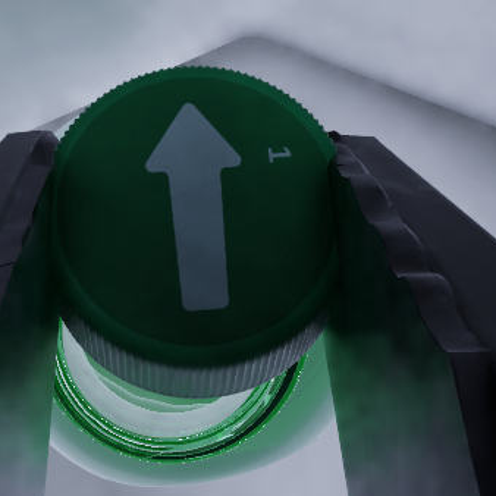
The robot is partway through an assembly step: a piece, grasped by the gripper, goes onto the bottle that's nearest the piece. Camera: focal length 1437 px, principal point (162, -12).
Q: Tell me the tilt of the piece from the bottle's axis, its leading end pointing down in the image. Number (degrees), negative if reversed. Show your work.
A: Leading end at (194, 247)
10 mm back along its center line: (196, 214)
If it were straight, that would be at (193, 252)
The difference has a component of 37.4 px up in the image
At about 10.88 px/mm, that's 37.4 / 10.88 = 3.4 mm
Its back end leans asin(3.4 / 10) = 20° that way, so its leading end points down in the image
=> 20
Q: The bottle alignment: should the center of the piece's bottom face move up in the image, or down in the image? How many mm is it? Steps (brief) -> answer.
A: Leading end at (194, 247), bottle at (165, 331)
Gap along the axis ≈ 8.2 mm
Pushed straight on, it lands at (196, 244)
Its miss has a component of 87.2 px up in the image
Scale that way ≈ 9.71 px/mm
Offset = 87.2 / 9.71 = 9.0 mm
=> Down, 9.0 mm
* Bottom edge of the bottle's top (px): (165, 454)
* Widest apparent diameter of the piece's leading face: 300 px
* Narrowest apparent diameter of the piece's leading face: 289 px
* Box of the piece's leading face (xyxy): [45, 109, 345, 400]
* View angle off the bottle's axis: 6 deg
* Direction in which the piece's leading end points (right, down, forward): [0.00, 0.47, 0.88]
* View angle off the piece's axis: 18 deg
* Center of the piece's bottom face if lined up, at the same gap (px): (162, 339)
